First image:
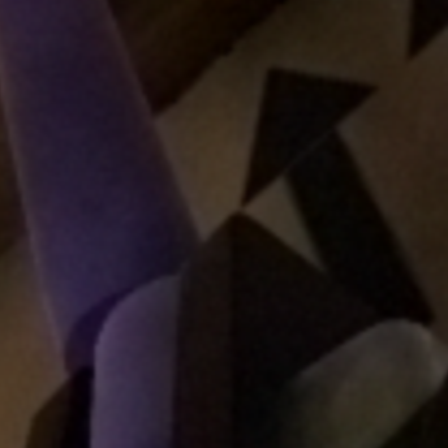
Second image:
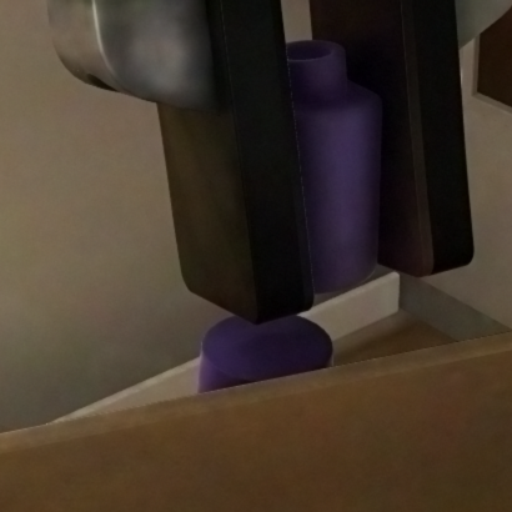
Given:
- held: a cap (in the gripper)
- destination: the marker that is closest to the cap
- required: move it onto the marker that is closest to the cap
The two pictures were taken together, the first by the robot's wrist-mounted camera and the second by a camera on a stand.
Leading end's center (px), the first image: (189, 347)
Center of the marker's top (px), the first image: (146, 350)
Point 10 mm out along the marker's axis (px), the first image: (166, 427)
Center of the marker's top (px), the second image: (267, 344)
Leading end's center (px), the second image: (310, 269)
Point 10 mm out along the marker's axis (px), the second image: (270, 271)
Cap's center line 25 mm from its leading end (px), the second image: (302, 60)
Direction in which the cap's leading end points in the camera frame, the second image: [0.09, 0.86, 0.50]
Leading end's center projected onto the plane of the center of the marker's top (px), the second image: (307, 322)
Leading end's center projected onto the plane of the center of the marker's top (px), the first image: (172, 293)
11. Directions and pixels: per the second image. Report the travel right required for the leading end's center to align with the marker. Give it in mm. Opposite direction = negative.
-4.6
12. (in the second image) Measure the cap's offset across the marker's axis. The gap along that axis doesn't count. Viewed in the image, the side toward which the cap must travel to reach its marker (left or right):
Left
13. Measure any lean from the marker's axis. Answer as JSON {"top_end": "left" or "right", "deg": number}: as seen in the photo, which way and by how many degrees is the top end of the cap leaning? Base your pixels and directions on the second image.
{"top_end": "left", "deg": 5}
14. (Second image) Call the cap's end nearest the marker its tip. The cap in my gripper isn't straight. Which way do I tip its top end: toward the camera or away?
Toward the camera.
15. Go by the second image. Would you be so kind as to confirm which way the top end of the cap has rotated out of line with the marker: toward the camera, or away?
Away
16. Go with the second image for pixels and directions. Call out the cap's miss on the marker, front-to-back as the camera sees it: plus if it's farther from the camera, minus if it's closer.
+5.2 mm
